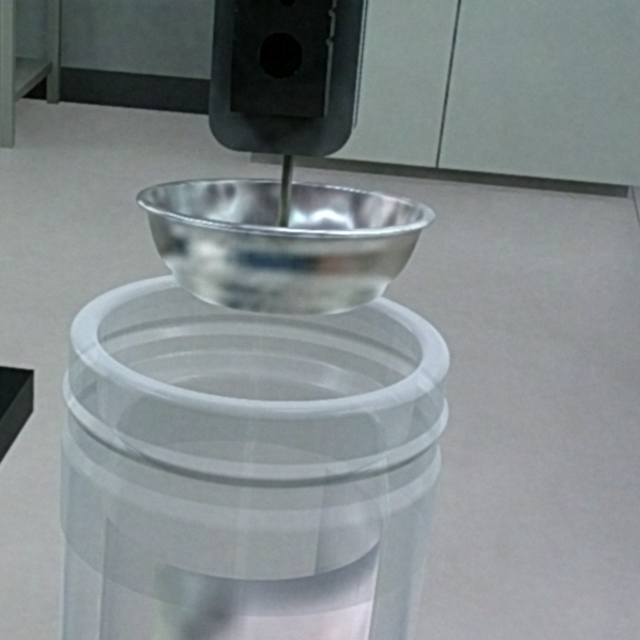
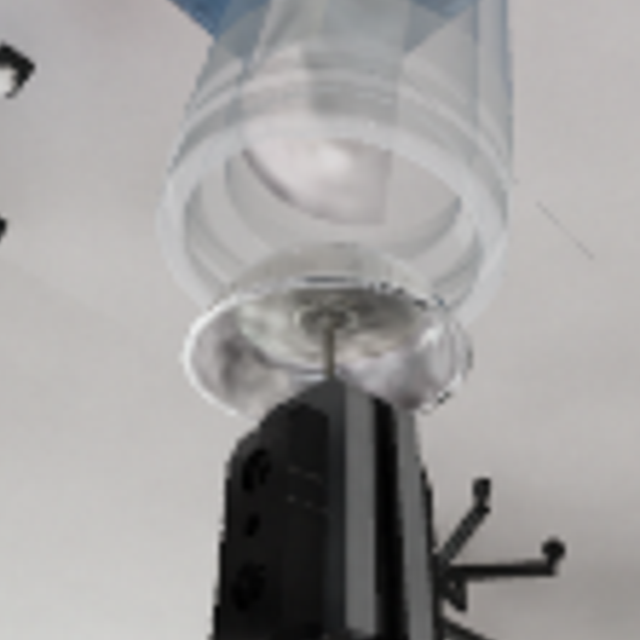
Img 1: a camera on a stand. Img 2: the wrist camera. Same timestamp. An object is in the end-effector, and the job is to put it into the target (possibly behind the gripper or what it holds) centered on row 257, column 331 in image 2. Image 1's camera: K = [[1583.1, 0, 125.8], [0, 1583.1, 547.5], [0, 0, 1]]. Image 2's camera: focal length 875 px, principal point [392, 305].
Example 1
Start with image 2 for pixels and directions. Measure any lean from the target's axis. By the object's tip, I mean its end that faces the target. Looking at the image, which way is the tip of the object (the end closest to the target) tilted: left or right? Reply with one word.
left

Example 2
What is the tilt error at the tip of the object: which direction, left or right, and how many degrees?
Left, 6°

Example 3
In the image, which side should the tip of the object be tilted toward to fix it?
Right

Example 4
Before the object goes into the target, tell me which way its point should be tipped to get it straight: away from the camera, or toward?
Away

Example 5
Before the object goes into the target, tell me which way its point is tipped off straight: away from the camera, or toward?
Toward

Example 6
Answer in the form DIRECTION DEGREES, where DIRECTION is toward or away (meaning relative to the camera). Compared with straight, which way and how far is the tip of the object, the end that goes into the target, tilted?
toward 4

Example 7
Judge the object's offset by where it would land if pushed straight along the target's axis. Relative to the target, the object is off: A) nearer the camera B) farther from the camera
B
